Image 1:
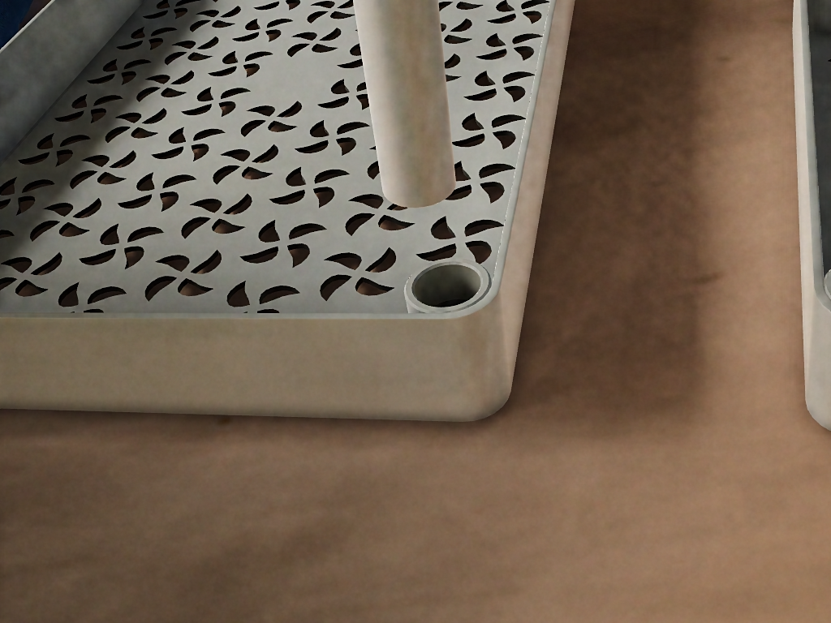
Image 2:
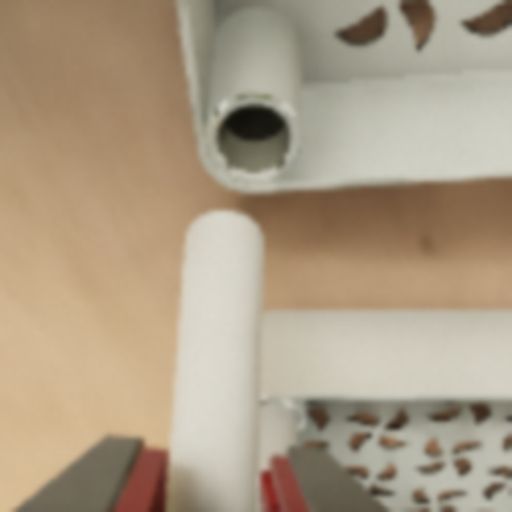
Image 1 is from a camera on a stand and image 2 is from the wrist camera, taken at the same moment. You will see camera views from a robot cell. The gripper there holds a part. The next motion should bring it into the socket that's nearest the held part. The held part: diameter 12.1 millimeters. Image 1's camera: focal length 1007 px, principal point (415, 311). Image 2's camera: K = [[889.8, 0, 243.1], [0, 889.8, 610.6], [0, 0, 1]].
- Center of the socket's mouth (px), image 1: (447, 284)
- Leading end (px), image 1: (419, 187)
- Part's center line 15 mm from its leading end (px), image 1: (409, 107)
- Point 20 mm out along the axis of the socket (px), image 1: (430, 193)
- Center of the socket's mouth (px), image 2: (254, 141)
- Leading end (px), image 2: (224, 241)
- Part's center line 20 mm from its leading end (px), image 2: (219, 343)
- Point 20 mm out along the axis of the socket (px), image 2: (252, 223)
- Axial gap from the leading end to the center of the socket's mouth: 2.42 cm
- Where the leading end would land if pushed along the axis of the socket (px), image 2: (229, 140)
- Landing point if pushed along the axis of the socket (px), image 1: (440, 298)
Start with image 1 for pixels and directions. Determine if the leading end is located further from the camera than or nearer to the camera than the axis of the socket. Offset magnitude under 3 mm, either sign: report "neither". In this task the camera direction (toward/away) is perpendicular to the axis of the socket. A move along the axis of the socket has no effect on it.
Nearer
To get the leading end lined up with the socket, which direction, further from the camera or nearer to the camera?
Further
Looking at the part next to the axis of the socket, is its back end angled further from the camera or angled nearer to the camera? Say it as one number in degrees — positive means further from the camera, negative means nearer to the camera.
-1.7
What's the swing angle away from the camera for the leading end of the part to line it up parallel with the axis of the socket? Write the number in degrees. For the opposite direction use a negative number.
-1.7
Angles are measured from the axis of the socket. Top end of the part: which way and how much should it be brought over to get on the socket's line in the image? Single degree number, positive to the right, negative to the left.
-3.0°
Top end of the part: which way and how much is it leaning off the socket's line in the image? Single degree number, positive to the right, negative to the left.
3.0°
